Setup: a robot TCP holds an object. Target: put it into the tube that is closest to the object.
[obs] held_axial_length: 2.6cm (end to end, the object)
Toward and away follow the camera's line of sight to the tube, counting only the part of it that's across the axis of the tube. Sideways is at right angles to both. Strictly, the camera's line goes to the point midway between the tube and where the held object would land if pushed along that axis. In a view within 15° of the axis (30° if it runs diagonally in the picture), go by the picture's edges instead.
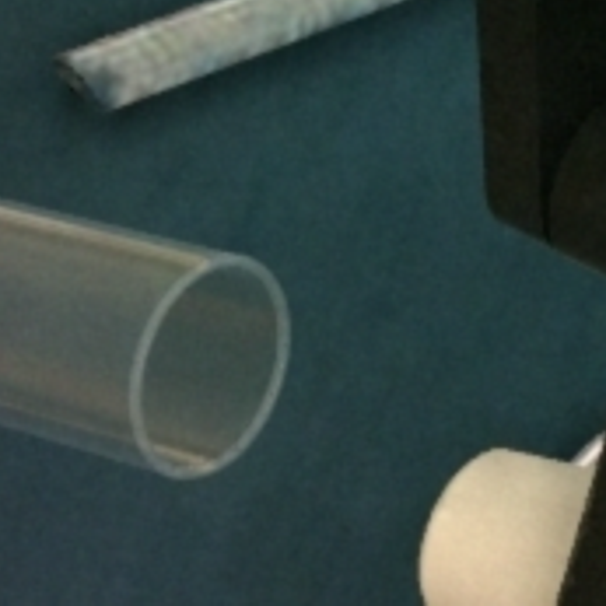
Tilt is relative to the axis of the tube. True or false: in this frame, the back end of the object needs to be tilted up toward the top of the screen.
True
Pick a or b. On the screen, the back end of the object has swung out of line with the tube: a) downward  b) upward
a
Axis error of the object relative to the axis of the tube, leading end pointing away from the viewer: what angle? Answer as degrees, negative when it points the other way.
-1.7
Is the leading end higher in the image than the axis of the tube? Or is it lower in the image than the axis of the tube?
lower
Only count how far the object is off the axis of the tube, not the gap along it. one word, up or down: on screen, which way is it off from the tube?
down
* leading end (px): [469, 531]
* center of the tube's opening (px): [217, 367]
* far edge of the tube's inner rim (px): [276, 386]
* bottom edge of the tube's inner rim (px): [183, 467]
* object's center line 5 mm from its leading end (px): [516, 549]
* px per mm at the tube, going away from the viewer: 6.9
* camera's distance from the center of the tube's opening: 21.6 cm
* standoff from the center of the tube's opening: 30 mm
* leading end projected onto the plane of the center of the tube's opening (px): [206, 454]
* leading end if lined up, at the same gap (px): [481, 439]
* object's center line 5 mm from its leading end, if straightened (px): [516, 545]
